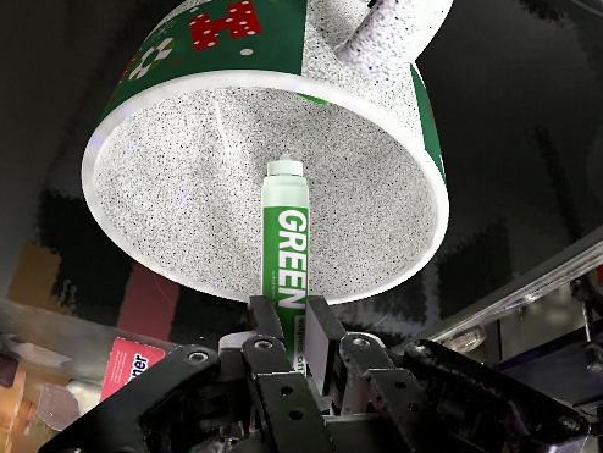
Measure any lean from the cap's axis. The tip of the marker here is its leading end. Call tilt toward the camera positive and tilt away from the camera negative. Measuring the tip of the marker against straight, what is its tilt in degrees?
-10.6°
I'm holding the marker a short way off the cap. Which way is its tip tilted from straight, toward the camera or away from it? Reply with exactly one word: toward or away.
away
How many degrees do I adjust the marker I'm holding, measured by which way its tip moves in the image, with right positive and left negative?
22.5°
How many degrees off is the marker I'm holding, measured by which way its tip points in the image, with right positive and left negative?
-22.5°
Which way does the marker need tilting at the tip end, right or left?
Right
